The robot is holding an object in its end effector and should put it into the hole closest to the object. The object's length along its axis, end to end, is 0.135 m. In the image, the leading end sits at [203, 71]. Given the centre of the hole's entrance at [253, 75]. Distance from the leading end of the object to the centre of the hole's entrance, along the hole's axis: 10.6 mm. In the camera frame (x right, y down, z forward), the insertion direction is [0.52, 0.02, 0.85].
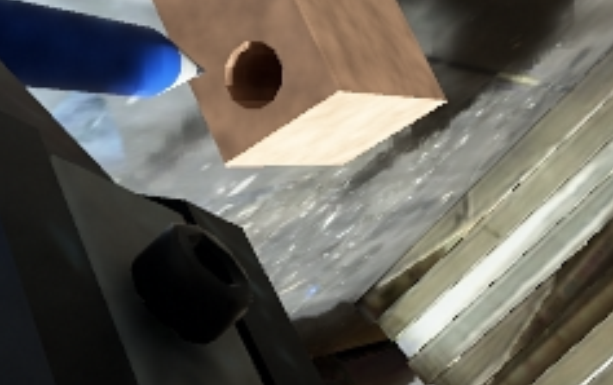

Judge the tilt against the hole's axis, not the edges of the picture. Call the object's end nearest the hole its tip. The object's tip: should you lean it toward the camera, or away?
toward
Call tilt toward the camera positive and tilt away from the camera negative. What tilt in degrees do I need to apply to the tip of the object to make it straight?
+10.3°
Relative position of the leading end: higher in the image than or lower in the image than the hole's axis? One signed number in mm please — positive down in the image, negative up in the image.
0.1
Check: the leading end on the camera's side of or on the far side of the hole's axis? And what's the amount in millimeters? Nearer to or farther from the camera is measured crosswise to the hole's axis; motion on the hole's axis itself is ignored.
far side, 0.1 mm
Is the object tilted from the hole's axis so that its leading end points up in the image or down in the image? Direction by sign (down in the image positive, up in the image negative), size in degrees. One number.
1.2
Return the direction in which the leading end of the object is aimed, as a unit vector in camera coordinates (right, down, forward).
[0.36, 0.02, 0.93]
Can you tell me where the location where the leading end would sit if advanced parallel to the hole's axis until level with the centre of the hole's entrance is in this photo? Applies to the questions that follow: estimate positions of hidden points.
[252, 76]
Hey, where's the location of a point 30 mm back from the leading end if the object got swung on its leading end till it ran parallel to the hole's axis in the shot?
[22, 53]
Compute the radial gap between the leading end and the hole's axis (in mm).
0.1 mm
